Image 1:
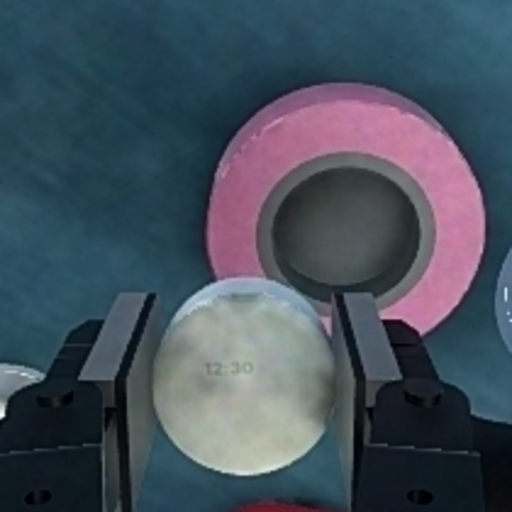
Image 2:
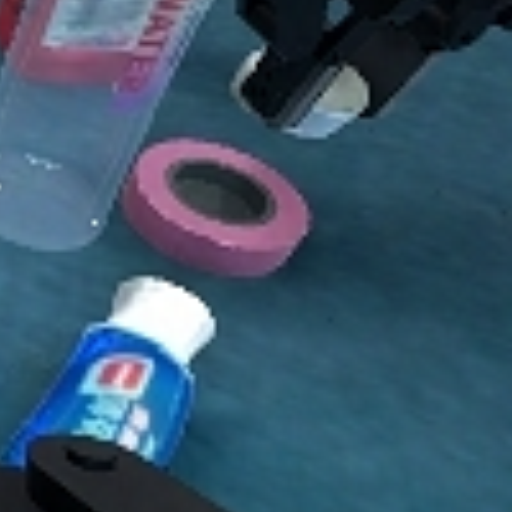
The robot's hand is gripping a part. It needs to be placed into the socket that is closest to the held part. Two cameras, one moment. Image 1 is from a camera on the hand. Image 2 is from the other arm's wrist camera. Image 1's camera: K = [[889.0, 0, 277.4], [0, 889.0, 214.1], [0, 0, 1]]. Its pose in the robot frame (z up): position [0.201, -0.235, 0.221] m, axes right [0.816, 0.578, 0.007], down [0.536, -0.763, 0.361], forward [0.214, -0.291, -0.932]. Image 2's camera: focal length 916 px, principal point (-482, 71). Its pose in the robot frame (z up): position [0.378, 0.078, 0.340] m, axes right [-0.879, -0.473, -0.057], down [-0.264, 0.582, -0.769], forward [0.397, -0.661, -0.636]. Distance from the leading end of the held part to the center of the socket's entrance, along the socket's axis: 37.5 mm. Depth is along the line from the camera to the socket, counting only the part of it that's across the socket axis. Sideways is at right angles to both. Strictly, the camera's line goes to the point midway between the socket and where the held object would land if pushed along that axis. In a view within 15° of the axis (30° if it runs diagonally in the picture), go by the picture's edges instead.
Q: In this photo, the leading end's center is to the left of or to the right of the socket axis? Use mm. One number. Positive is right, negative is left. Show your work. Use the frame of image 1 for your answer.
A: Leading end at (246, 360), socket at (345, 238)
Gap along the axis ≈ 37.5 mm
Pushed straight in, it lands at (251, 274)
Its miss has a component of 97.1 px left
Scale that way ≈ 4.47 px/mm
Offset = 97.1 / 4.47 = 21.7 mm
Answer: -21.7

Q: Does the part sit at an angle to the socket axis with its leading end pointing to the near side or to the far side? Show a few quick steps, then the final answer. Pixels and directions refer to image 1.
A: Leading end at (246, 360)
10 mm back along its center line: (245, 374)
If it were straight, that would be at (245, 389)
The difference has a component of 13.6 px to the near side
At about 4.94 px/mm, that's 13.6 / 4.94 = 2.8 mm
Its rear end leans asin(2.8 / 10) = 16° that way, so its leading end points to the far side
Answer: Far side

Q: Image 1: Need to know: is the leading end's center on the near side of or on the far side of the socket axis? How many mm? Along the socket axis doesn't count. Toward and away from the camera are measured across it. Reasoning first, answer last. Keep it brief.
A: Image 1: leading end at (246, 360), socket at (345, 238)
Image 2: leading end at (293, 104), socket at (219, 190)
Let g be the gap along the axis, d the offset away from image 1's camera, and s the offset to the right in image 1
s ≈ -21.7 mm
In image 1 it looks 18.6 mm out along the axis: 0.39 g + 0.91 d + 0.13 s = 18.6
In image 2 it looks 43.2 mm out along the axis: 0.79 g + 0.33 d - 0.52 s = 43.2
Solving: g = 37.2 mm, d = 7.6 mm
Answer: 7.6 mm to the far side

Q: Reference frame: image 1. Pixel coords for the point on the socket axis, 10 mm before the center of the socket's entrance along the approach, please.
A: (349, 256)

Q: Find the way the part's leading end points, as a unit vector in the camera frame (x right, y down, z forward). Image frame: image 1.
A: [-0.01, -0.09, 1.00]

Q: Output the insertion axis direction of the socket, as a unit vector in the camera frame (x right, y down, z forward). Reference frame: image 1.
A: [-0.01, -0.36, 0.93]

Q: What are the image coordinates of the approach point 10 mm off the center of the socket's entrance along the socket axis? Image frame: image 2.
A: (230, 174)

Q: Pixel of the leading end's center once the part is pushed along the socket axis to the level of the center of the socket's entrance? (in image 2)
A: (251, 169)
